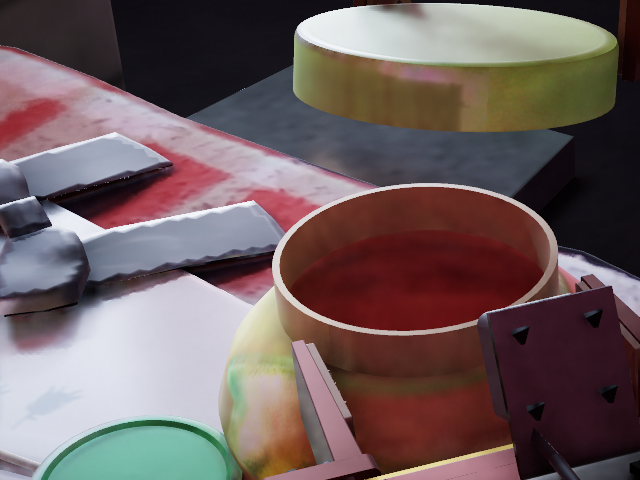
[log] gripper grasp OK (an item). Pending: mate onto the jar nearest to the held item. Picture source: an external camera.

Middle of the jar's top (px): [413, 253]
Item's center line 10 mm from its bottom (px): [454, 54]
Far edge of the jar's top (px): [411, 182]
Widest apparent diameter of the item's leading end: 321 px
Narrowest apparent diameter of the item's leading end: 72 px
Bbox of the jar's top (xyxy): [272, 182, 558, 335]
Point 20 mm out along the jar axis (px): [409, 190]
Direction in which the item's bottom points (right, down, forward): [-0.02, 0.95, 0.31]
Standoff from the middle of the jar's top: 44.7 mm
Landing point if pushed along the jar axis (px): [461, 236]
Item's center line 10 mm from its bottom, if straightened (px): [451, 57]
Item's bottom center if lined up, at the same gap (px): [403, 107]

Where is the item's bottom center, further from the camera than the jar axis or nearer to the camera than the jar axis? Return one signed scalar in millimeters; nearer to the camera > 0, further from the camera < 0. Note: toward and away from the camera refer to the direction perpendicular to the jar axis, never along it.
-7.2

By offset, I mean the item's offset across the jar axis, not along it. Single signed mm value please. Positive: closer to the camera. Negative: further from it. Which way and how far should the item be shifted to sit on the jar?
7.2

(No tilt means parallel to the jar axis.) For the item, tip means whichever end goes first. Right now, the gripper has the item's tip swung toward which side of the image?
Left

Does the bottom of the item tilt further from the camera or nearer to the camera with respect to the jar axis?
Nearer

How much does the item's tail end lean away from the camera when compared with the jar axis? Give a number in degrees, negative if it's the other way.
13
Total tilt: 15°
